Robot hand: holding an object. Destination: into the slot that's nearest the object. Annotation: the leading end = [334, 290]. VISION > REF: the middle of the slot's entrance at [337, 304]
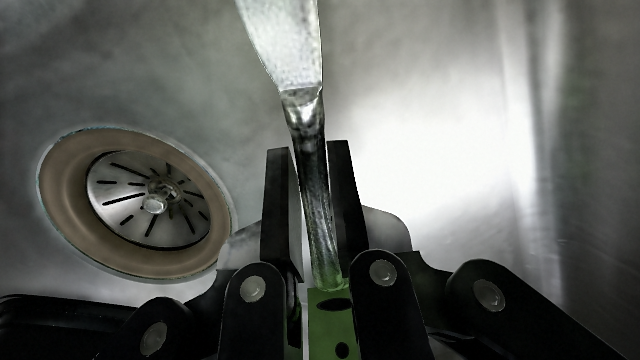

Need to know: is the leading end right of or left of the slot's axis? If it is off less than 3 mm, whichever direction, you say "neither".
neither
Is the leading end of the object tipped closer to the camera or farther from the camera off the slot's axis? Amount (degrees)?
closer, 3°
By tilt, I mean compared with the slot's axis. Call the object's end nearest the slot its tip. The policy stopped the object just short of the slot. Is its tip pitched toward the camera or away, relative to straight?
Its tip is pitched toward the camera.
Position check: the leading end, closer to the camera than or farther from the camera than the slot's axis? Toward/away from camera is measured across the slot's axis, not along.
farther
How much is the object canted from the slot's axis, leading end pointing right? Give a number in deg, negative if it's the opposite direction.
1
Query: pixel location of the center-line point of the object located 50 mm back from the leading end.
[325, 245]
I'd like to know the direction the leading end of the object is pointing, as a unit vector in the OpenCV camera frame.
[0.12, 0.73, 0.67]
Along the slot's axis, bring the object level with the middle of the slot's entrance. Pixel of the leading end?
[335, 299]
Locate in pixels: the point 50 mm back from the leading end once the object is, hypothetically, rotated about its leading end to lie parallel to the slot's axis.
[327, 250]
